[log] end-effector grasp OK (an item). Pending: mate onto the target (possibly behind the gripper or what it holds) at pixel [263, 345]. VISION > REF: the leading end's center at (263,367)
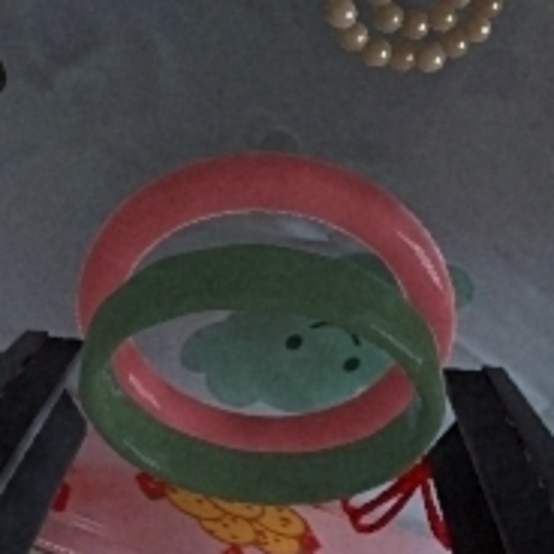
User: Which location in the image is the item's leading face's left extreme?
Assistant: (91,349)

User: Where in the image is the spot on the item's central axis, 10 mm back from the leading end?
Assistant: (259,409)

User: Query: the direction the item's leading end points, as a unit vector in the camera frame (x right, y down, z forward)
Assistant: [0.13, -0.77, 0.63]

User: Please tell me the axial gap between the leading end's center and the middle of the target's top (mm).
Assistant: 18.4 mm

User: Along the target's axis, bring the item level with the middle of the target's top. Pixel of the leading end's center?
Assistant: (268,308)

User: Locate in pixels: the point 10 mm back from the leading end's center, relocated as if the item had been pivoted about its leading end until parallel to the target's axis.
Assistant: (260,403)

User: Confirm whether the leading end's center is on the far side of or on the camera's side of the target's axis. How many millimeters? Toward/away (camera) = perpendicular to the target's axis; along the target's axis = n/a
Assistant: Camera's side, 10.5 mm

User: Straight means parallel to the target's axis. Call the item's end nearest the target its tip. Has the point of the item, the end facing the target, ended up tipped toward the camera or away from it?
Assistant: Toward the camera
